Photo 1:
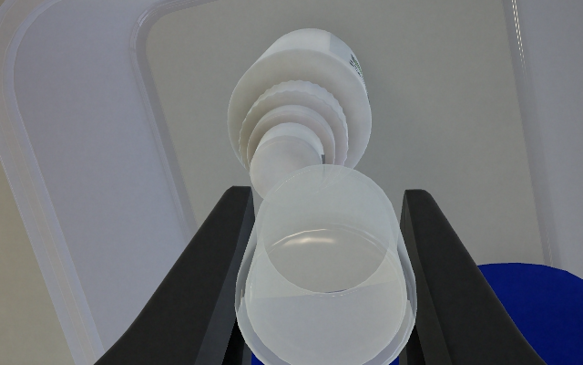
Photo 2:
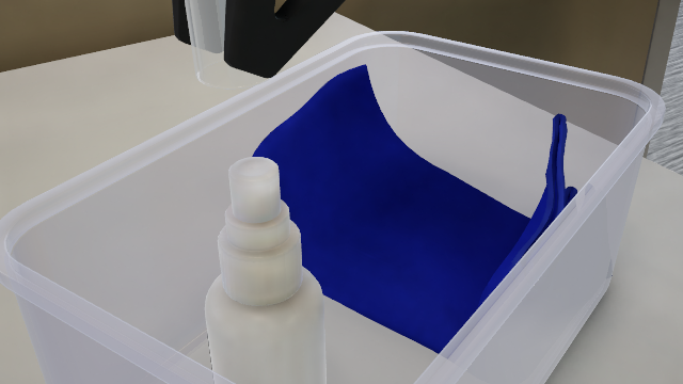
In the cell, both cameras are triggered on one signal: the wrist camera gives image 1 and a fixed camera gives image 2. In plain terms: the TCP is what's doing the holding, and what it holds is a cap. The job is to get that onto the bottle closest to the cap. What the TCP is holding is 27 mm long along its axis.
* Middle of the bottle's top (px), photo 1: (285, 173)
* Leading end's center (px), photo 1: (326, 232)
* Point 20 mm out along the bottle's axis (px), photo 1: (277, 207)
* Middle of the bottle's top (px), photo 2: (253, 167)
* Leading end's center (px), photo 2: (237, 73)
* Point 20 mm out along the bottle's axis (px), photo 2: (247, 99)
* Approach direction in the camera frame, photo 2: [0.01, 0.85, 0.52]
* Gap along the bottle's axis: 24.2 mm
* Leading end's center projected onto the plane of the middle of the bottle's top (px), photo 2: (244, 154)
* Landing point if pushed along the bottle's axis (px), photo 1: (327, 186)
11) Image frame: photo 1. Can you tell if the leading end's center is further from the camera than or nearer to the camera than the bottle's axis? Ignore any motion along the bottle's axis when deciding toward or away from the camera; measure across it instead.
Further
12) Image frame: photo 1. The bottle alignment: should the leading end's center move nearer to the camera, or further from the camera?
Nearer
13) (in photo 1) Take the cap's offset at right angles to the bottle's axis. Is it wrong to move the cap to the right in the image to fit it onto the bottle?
Yes
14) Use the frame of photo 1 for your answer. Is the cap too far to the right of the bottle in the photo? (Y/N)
Y
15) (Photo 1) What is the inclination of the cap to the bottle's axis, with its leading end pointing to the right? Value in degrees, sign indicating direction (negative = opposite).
0
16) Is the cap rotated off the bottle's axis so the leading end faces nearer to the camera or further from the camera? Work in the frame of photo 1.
Further
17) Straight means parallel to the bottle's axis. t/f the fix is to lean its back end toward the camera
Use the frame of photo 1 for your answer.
false
